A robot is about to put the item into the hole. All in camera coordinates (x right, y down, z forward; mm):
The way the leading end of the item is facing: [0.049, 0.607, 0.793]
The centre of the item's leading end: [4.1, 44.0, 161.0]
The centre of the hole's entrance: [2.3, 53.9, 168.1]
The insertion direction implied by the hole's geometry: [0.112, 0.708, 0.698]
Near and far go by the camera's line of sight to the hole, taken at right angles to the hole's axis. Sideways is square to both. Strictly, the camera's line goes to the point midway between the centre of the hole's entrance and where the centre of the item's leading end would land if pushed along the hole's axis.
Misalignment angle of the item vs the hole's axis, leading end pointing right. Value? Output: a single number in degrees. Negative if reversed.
-2.2

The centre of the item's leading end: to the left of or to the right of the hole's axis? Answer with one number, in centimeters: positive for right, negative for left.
0.3

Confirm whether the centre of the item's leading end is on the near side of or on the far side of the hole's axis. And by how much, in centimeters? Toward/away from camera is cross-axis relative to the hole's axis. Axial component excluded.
Far side, 0.1 cm

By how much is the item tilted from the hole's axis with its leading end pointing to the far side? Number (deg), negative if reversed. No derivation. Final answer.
8.4
